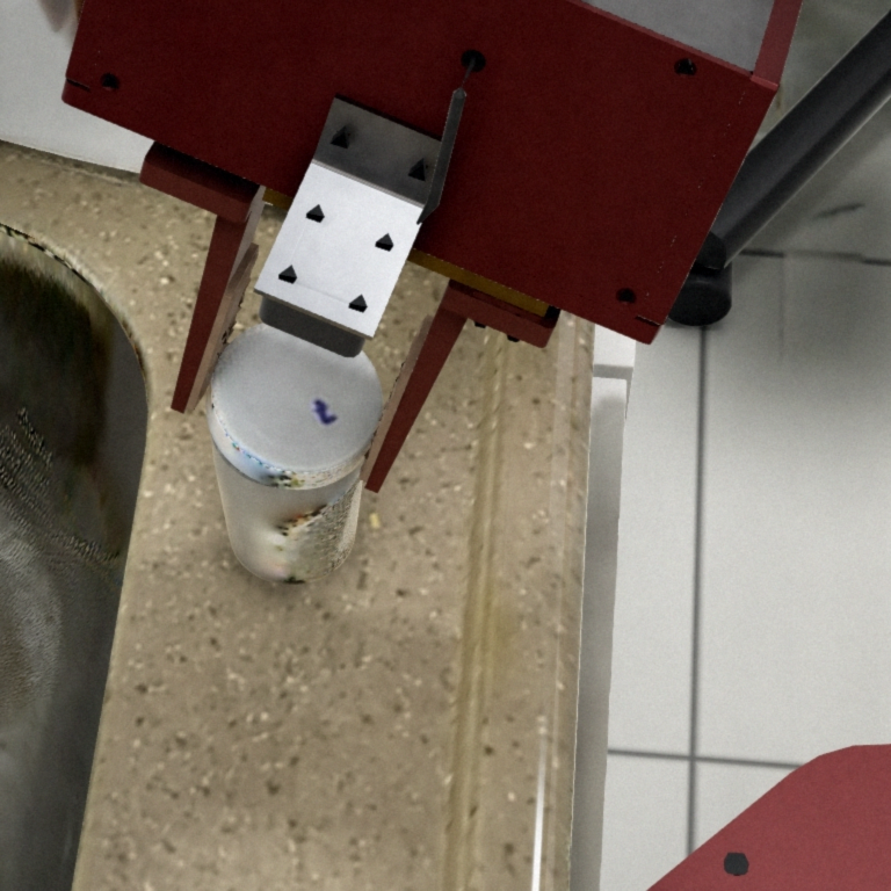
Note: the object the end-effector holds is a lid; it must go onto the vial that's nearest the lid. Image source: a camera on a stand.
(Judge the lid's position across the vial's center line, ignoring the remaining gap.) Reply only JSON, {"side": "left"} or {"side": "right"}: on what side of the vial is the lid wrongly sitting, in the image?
{"side": "right"}
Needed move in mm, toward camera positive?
-0.7 mm
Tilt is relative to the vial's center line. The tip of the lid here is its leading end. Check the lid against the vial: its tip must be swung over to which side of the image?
Right
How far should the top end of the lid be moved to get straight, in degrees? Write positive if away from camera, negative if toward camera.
+8.4°
